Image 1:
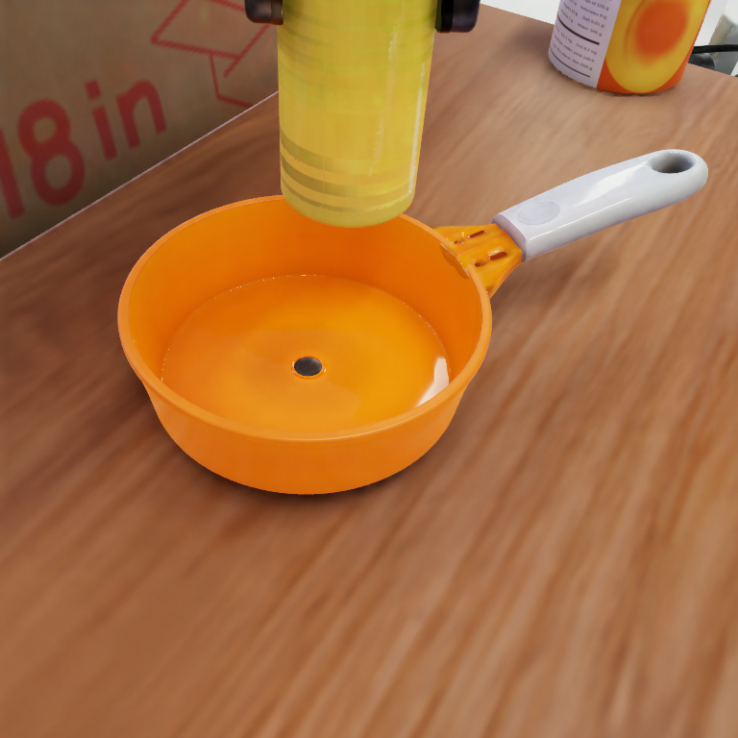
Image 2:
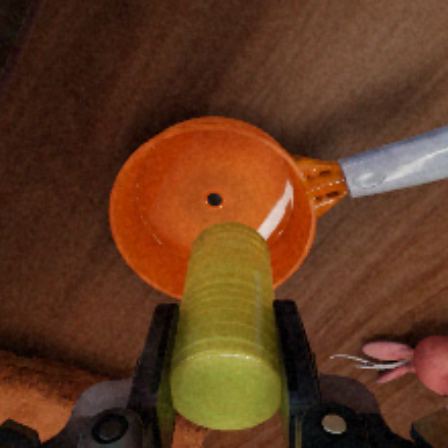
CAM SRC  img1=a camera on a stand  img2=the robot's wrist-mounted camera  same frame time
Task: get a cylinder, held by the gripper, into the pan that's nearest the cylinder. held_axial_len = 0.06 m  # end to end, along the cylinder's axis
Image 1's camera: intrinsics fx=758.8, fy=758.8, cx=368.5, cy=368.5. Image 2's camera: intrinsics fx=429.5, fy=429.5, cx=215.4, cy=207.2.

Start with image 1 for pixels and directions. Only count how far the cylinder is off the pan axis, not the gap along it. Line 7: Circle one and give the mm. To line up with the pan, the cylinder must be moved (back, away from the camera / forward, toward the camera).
Forward, toward the camera, 3.7 mm

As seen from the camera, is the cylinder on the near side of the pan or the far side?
far

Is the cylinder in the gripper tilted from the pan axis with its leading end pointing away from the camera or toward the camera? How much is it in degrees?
1° away

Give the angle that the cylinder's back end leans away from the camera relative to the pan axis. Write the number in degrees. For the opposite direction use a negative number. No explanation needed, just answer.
-1

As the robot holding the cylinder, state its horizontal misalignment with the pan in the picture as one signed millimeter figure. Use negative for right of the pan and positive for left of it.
-8.2 mm
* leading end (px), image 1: x=347, y=189
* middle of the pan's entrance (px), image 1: x=308, y=296
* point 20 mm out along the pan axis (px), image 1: x=309, y=228
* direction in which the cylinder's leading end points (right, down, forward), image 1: [-0.06, 0.69, 0.72]
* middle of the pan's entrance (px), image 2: x=211, y=224
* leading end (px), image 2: x=229, y=255
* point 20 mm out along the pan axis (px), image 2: x=208, y=250
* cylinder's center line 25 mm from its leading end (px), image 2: x=228, y=300
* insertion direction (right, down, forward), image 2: [0.05, -0.46, 0.88]
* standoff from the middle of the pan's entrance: 28.2 mm
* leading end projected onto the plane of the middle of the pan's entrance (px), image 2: x=231, y=218
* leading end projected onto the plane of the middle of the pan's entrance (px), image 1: x=342, y=288

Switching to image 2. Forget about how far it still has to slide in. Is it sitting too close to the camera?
Yes

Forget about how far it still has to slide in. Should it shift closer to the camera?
No

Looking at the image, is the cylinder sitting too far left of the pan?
No

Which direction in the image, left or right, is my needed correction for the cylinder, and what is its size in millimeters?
Left, 8.1 mm
